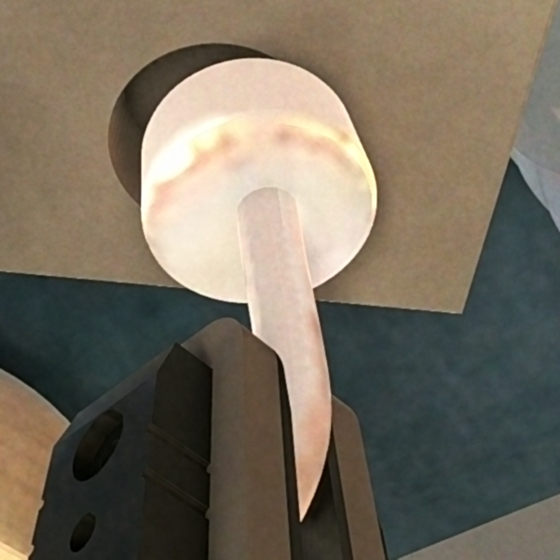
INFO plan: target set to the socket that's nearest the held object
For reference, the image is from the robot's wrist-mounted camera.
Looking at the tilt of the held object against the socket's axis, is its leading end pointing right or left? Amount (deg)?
Left, 4.4°

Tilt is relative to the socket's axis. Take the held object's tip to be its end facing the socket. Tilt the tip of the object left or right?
Right

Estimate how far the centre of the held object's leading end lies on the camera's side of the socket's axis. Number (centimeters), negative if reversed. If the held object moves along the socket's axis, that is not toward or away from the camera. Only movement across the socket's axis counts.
0.06

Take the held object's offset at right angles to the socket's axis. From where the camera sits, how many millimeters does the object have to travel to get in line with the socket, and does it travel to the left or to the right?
4.6 mm, to the left

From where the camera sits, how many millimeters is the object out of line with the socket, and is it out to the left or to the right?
4.6 mm, to the right

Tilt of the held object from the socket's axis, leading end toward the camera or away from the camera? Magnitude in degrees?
Toward, 4.7°
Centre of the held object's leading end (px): (247, 146)
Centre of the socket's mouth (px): (216, 143)
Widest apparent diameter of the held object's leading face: 207 px
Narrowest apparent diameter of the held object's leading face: 172 px
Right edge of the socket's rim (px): (324, 140)
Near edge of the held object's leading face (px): (247, 54)
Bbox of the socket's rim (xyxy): [107, 43, 323, 233]
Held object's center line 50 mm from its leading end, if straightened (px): (263, 414)
